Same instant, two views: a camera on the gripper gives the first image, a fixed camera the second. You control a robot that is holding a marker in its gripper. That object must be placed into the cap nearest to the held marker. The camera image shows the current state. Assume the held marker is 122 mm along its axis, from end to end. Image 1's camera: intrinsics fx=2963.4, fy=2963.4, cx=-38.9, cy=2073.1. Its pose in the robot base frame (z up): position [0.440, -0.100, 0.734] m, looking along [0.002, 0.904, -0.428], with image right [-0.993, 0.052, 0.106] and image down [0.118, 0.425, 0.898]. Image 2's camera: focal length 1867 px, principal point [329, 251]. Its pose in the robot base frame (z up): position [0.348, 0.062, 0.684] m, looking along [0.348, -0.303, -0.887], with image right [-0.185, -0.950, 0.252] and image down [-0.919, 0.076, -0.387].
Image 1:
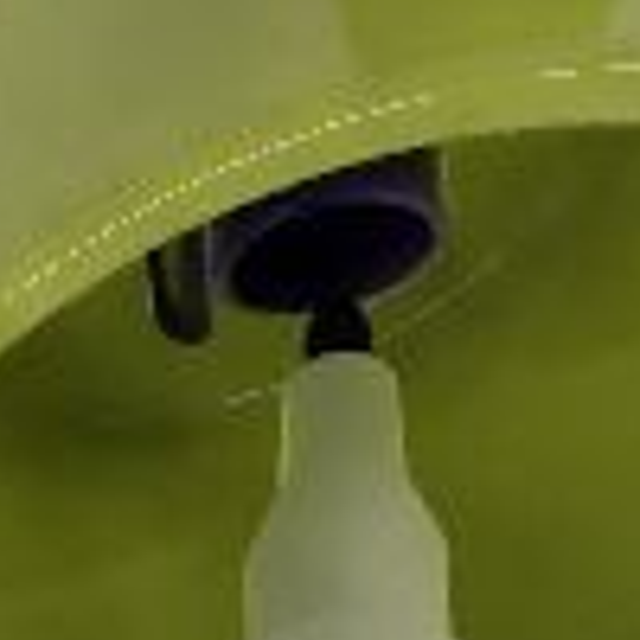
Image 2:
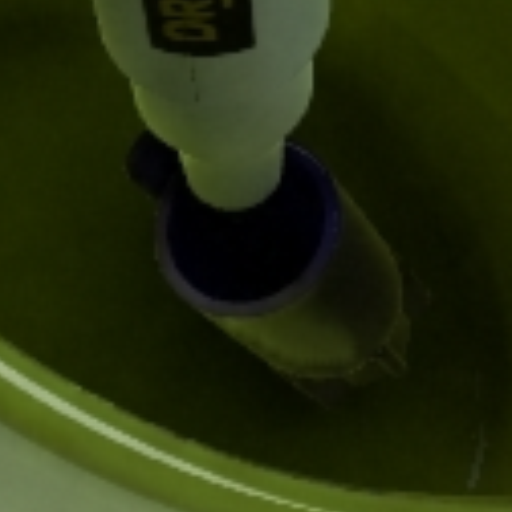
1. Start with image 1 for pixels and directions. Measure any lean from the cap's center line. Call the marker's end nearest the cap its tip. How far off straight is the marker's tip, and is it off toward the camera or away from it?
17°, away from the camera
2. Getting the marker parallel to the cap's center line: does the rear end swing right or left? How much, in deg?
4° right
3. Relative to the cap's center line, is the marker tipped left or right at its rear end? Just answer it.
left
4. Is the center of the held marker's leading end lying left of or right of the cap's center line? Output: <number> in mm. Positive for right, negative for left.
0.1
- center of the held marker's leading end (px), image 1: [336, 291]
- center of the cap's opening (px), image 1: [331, 258]
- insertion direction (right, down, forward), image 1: [-0.13, -0.99, -0.09]
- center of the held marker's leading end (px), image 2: [239, 214]
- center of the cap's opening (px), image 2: [245, 222]
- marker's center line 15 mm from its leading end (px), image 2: [227, 115]
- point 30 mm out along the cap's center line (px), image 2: [104, 85]
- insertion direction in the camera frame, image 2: [0.26, 0.28, 0.92]
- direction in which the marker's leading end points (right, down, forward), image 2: [0.02, 0.46, 0.89]
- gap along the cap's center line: 2.1 mm
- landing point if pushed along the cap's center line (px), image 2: [248, 222]
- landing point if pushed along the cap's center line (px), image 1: [332, 256]
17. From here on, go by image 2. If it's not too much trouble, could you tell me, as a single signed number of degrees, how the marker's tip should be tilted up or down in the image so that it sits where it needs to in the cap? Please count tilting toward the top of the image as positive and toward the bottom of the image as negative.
+10°
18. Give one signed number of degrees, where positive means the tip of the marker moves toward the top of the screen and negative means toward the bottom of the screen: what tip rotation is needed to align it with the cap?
10
